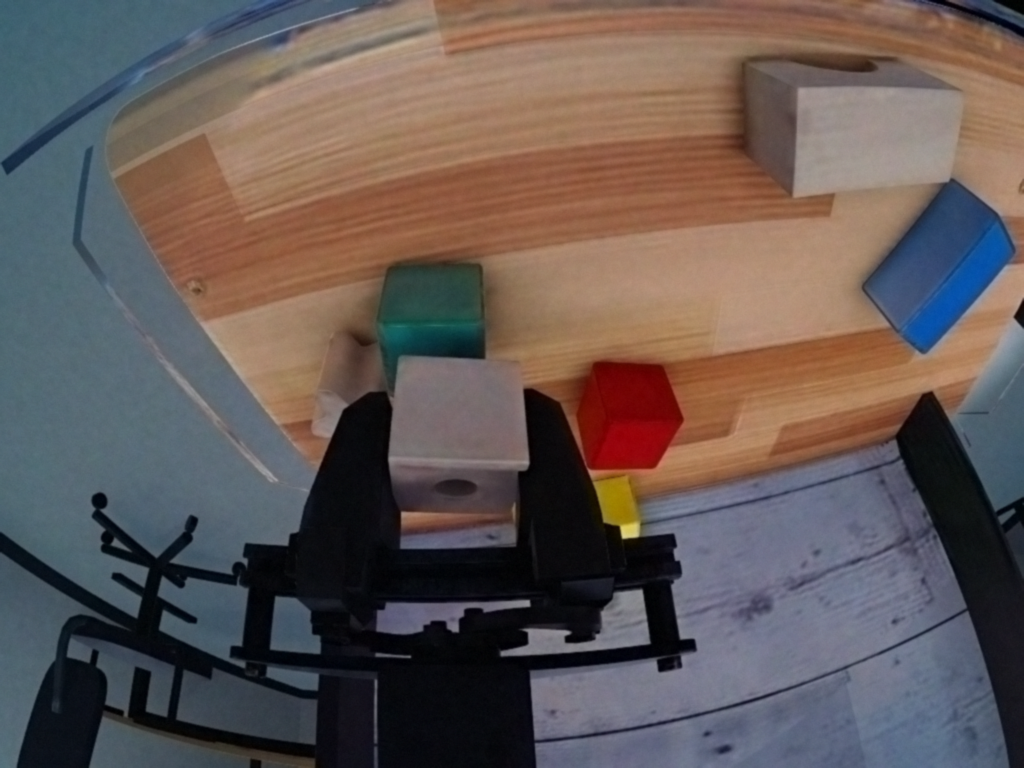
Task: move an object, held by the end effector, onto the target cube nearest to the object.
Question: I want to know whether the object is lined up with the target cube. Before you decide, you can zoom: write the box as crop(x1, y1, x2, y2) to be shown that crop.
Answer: crop(340, 230, 660, 550)
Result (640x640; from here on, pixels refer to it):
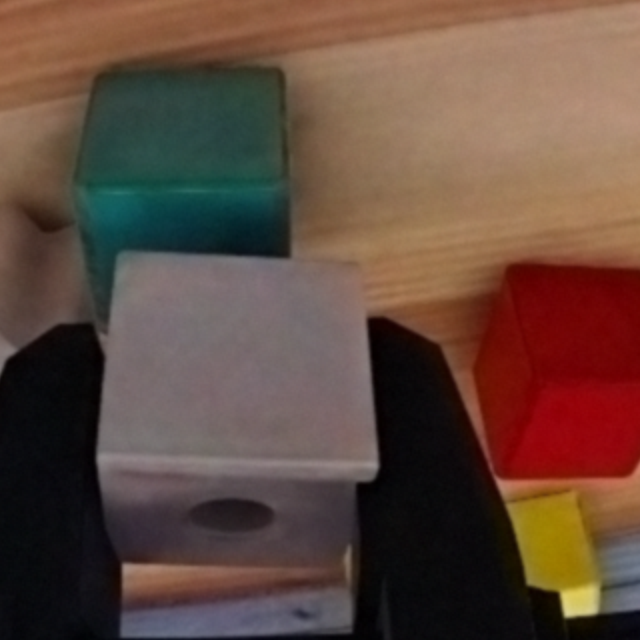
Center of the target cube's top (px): (186, 267)
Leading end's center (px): (233, 323)
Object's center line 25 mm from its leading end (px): (231, 492)
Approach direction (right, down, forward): [-0.07, -0.73, 0.68]
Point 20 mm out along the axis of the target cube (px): (180, 379)
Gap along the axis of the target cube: 0.010 m
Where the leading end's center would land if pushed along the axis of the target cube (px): (233, 272)

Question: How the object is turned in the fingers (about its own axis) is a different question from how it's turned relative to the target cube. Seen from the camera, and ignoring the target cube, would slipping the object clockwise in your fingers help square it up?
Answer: No

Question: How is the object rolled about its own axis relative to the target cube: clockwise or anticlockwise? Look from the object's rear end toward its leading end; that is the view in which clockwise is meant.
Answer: Clockwise

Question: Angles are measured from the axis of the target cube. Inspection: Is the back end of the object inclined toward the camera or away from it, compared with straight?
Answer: The back end is inclined 6° away from the camera.

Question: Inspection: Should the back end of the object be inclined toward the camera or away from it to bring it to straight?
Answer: The back end should be inclined 6° toward the camera.

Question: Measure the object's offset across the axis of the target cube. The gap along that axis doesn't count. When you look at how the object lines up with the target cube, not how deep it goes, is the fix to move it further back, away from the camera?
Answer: No

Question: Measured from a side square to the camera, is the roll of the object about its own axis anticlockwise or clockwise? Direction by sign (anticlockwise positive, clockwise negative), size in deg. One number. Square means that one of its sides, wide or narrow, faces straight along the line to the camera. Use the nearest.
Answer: -3
